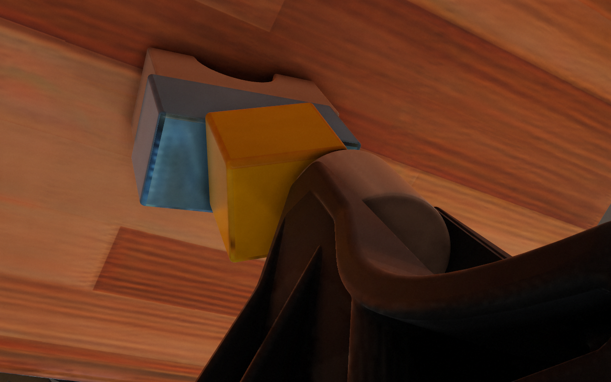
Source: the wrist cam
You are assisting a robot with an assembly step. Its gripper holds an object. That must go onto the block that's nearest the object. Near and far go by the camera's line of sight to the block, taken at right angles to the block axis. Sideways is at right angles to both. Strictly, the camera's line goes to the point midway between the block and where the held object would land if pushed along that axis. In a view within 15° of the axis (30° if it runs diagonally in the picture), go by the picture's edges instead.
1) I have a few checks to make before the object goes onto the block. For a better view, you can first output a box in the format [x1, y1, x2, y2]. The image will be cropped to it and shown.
[180, 0, 530, 350]
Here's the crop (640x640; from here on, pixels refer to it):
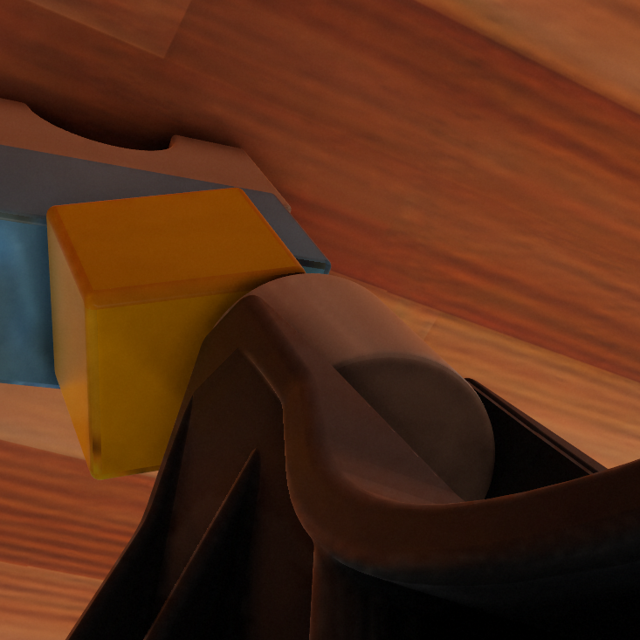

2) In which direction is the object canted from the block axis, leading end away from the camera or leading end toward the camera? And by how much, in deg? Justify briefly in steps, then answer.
If it were straight, the object would be seen about 39° from end-on
It's seen about 27° from end-on
Its tail end leans 39 - 27 = 12° toward the camera, so its leading end points away from the camera
So: 12° away

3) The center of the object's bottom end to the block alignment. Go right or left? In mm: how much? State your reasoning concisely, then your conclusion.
Leading end at [300, 375], block at [199, 381]
Gap along the axis ≈ 4.3 mm
Pushed straight on, it lands at [290, 359]
Its miss has a component of 89.0 px right
Scale that way ≈ 7.42 px/mm
Offset = 89.0 / 7.42 = 12.0 mm
So: 12.0 mm left

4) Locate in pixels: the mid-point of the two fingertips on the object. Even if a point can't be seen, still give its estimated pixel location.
[334, 355]

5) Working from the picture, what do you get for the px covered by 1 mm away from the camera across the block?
6.0

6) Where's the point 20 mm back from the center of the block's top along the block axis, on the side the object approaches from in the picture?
[245, 468]
